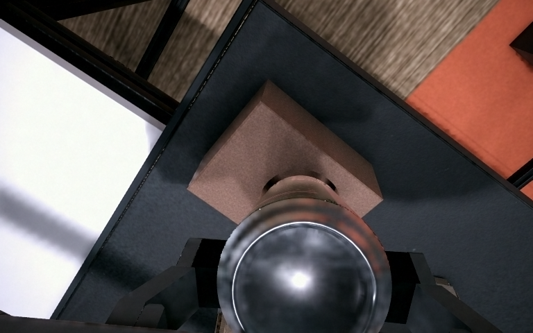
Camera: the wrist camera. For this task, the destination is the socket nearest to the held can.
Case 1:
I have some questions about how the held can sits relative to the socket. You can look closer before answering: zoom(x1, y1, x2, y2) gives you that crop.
zoom(200, 70, 450, 320)
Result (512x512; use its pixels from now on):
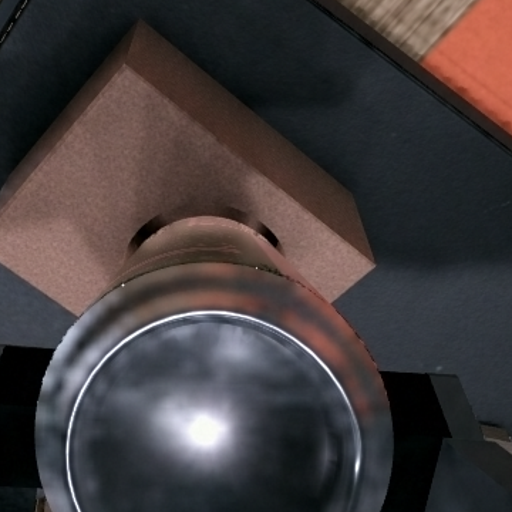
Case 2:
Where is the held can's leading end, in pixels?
(206, 299)
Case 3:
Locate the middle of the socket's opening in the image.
(204, 277)
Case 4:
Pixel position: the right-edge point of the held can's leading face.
(291, 301)
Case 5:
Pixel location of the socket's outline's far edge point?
(203, 343)
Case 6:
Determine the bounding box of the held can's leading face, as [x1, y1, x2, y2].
[122, 215, 291, 382]
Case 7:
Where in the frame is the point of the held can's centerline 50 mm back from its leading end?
(207, 332)
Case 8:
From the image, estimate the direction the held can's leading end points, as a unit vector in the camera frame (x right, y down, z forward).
[0.08, -0.03, 1.00]
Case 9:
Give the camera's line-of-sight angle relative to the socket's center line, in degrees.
33.7°
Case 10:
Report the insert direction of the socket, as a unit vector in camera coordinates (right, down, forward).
[0.09, -0.47, 0.88]
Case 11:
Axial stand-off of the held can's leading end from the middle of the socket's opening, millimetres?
12 mm
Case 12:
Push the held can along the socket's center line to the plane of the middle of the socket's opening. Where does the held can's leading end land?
(206, 277)
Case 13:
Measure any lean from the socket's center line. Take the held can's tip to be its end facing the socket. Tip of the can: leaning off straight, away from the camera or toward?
Away
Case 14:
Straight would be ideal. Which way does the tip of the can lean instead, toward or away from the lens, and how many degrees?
Away from the lens, 26.1°
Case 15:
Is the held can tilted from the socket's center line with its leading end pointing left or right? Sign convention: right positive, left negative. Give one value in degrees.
-0.4
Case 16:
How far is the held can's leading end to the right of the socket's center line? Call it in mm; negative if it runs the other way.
1
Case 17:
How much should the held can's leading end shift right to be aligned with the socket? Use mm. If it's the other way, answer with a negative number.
-1
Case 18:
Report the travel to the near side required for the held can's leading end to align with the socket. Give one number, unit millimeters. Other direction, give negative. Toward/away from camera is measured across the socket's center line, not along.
0
